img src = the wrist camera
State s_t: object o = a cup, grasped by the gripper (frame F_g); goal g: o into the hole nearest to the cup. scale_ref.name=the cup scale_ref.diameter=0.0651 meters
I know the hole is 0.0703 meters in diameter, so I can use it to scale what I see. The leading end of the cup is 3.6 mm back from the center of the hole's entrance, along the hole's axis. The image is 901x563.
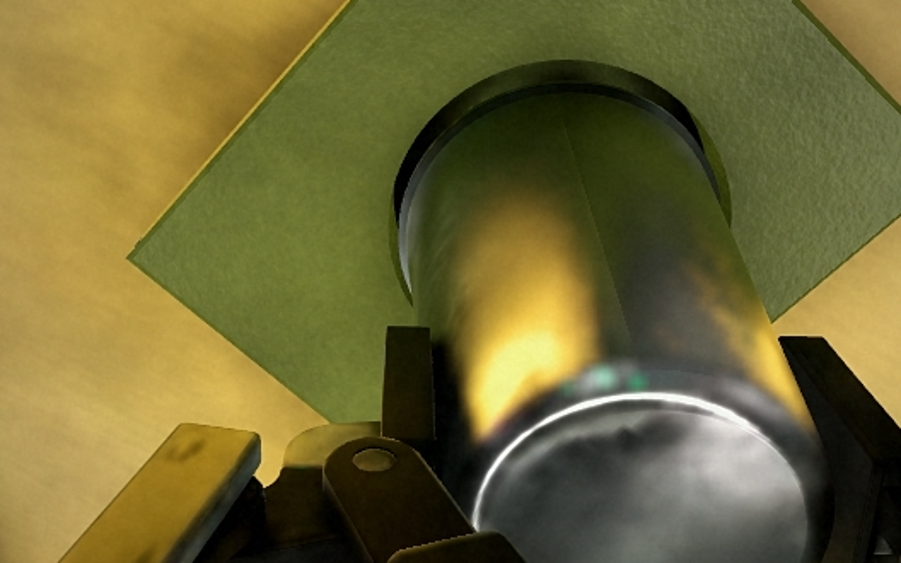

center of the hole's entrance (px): (557, 229)
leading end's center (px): (557, 235)
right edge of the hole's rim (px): (729, 184)
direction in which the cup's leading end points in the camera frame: [0.03, -0.46, 0.89]
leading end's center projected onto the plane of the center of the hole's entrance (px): (556, 229)
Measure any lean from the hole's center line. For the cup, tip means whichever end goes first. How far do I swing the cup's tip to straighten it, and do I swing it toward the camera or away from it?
5.1°, away from the camera
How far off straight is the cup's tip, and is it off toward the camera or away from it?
5.1°, toward the camera
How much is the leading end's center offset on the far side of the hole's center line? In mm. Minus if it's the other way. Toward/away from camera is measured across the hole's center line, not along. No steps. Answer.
-0.2
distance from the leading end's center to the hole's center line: 0.3 mm
